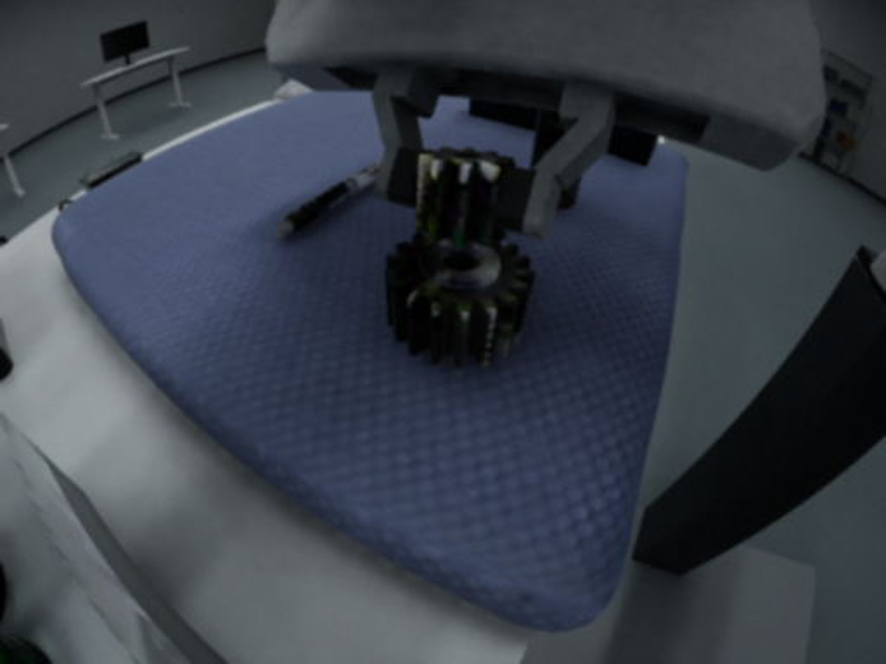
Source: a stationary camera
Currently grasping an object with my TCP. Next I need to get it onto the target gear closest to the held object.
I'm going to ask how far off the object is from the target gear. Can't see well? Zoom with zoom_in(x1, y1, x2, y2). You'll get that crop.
zoom_in(360, 120, 590, 350)
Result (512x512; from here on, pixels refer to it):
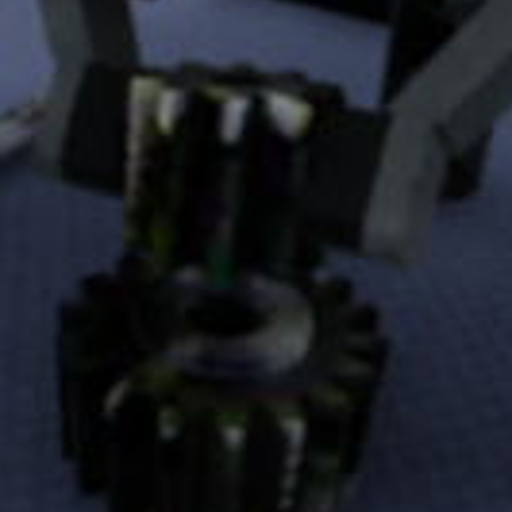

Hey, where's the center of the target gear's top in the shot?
[223, 310]

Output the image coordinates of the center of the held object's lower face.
[225, 246]

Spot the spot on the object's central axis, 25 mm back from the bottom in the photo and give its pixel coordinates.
[240, 80]

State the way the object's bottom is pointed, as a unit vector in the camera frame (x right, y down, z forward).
[-0.06, 0.81, 0.58]

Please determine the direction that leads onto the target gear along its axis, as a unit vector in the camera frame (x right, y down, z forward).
[-0.04, 0.70, 0.71]

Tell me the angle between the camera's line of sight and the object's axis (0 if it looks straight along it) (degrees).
68.5 degrees

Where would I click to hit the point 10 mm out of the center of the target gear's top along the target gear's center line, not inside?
[228, 253]

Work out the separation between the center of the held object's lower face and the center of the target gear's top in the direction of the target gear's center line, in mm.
8.7 mm

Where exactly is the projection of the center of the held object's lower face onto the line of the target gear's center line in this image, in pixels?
[228, 261]

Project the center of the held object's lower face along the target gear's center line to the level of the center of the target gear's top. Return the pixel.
[221, 295]

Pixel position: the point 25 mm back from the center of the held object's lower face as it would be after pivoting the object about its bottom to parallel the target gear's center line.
[238, 88]

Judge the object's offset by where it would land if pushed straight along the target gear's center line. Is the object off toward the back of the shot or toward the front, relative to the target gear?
Toward the back

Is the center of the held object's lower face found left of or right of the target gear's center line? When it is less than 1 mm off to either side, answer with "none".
none

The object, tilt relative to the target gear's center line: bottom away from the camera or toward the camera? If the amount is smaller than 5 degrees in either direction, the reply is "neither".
Toward

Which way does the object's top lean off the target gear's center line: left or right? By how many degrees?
Right, 0.4 degrees
